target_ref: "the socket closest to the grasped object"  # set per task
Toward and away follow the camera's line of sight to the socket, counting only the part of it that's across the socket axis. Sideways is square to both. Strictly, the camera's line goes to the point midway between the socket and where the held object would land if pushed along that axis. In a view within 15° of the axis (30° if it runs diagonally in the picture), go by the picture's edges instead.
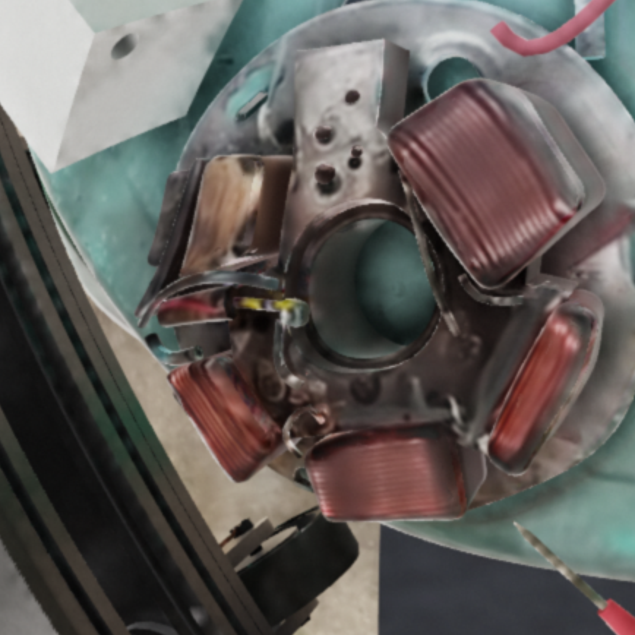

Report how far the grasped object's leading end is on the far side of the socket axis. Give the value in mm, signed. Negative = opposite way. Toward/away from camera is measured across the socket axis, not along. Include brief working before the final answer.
Leading end at (511, 520), socket at (125, 46)
Gap along the axis ≈ 126.5 mm
Pushed straight in, it lands at (104, 41)
Its miss has a component of 17.3 px closer to the camera
Scale that way ≈ 2.52 px/mm
Offset = 17.3 / 2.52 = 6.9 mm
Final answer: -6.9

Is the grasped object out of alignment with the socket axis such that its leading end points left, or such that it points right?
Left

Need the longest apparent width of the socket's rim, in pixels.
35

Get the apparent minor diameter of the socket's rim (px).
17

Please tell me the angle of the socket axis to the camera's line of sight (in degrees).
57
